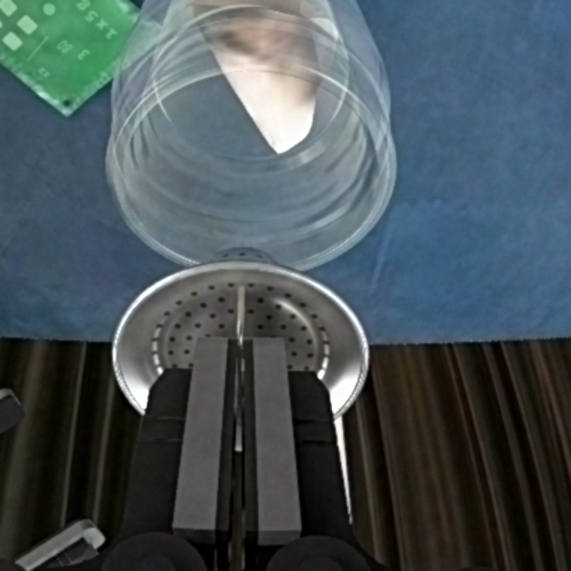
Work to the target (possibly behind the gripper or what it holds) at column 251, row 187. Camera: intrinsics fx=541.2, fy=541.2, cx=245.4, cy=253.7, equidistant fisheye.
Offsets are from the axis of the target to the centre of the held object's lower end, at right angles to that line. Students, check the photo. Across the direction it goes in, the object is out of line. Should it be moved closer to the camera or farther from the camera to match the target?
Closer

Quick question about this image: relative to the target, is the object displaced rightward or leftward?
It's displaced leftward.

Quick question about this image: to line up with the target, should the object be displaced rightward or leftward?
It should be displaced rightward.

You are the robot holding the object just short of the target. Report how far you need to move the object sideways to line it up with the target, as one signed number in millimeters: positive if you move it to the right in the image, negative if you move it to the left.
+1.7 mm

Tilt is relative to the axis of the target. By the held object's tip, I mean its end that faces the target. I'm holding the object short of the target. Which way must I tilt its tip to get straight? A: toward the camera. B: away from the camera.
A

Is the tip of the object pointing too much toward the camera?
No
